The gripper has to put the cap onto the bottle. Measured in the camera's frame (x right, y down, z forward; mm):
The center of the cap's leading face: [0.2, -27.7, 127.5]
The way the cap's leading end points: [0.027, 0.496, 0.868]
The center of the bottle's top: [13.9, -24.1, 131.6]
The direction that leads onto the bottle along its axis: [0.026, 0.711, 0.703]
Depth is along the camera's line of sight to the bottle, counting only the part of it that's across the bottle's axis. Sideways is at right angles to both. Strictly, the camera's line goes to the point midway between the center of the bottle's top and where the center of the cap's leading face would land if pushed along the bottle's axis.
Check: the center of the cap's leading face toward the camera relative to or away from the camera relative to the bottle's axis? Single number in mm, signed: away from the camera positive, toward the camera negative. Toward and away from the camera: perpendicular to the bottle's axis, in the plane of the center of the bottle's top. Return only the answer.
-1.0
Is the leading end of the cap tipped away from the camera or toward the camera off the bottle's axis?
Away
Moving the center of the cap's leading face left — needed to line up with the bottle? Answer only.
No
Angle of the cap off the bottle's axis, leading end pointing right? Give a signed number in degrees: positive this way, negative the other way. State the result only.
-1
